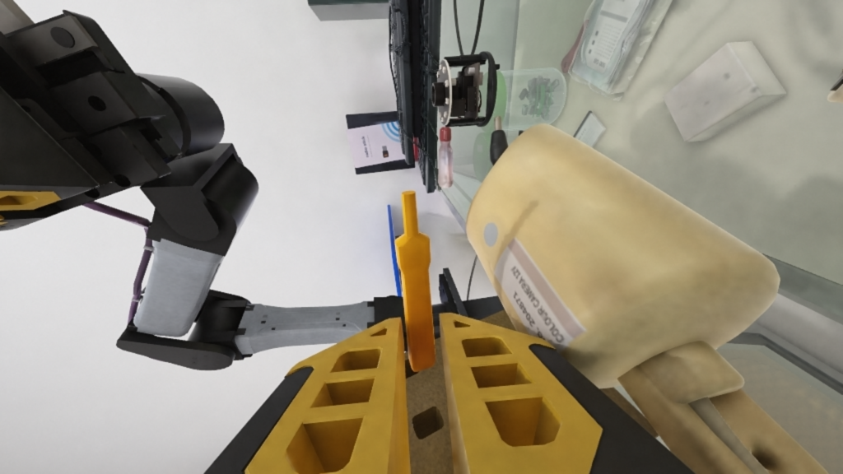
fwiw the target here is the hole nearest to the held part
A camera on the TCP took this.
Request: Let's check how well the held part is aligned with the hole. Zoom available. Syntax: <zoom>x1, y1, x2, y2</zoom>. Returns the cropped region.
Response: <zoom>300, 244, 530, 474</zoom>
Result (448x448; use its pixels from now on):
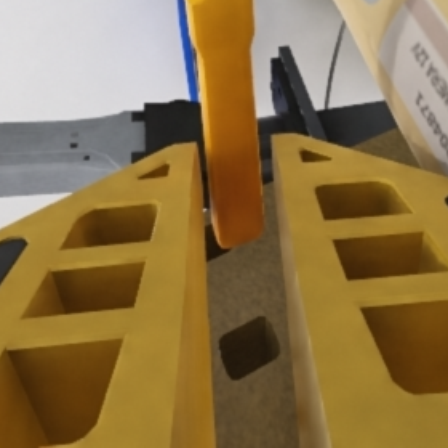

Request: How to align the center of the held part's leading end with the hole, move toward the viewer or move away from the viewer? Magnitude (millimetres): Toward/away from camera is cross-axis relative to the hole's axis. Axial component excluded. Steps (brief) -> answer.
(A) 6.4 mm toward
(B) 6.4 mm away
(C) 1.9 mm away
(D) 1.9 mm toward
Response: Leading end at x=239, y=232, hole at x=249, y=346
Gap along the axis ≈ 34.5 mm
Pushed straight in, it lands at x=246, y=315
Its miss has a component of 31.3 px away from the viewer
Scale that way ≈ 4.91 px/mm
Offset = 31.3 / 4.91 = 6.4 mm
Answer: A

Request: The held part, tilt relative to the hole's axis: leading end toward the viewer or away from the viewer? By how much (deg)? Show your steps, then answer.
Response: Leading end at x=239, y=232
50 mm back along its center line: x=220, y=21
If it were straight, that would be at x=221, y=33
The difference has a component of 11.7 px away from the viewer
At about 4.27 px/mm, that's 11.7 / 4.27 = 2.7 mm
Its back end leans asin(2.7 / 50) = 3° that way, so its leading end points toward the viewer
Answer: 3° toward

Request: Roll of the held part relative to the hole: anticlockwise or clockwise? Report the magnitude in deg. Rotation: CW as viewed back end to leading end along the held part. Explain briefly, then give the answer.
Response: Across its leading end, its midline runs from x=216, y=239 to x=261, y=225
Matched to the hole, that would run from x=217, y=242 to x=260, y=222
So it's rolled about 7° clockwise
Answer: 7° clockwise

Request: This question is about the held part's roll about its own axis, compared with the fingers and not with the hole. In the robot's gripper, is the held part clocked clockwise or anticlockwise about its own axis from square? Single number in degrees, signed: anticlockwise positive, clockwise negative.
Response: +14

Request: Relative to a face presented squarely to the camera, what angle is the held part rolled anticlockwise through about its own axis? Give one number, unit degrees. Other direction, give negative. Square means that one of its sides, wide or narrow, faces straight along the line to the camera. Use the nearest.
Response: +13

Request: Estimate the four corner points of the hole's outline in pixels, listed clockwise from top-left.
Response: x=214, y=339, x=266, y=312, x=284, y=354, x=230, y=384

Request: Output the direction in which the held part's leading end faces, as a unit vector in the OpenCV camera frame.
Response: [0.06, 0.86, 0.50]
